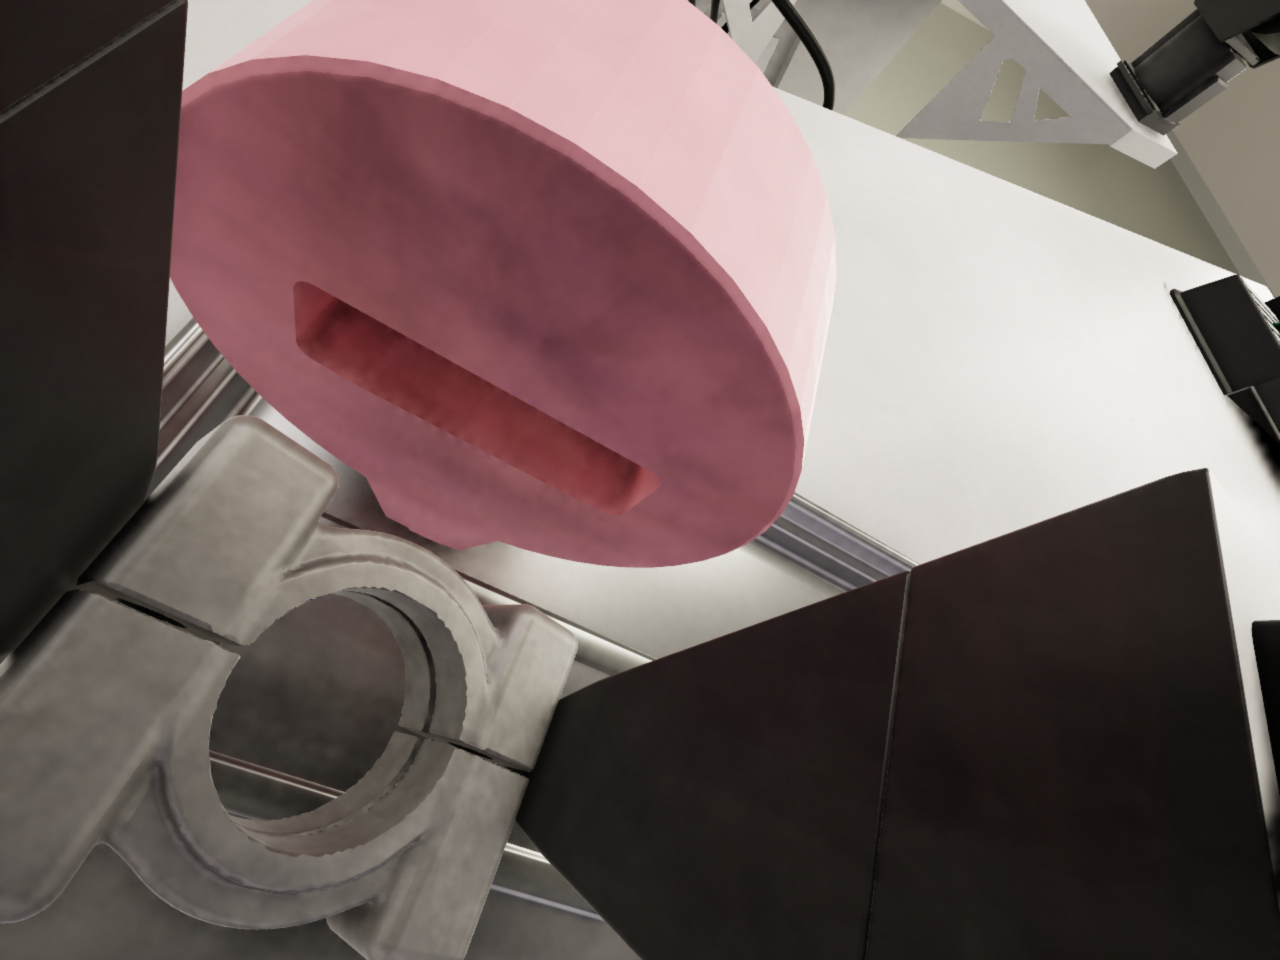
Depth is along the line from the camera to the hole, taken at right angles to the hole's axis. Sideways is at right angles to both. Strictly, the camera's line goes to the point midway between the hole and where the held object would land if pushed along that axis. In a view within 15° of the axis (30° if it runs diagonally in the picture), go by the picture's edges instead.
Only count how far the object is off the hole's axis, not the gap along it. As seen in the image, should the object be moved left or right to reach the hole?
Left

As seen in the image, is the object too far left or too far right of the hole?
Too far right

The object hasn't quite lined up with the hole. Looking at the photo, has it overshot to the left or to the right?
It has overshot to the right.
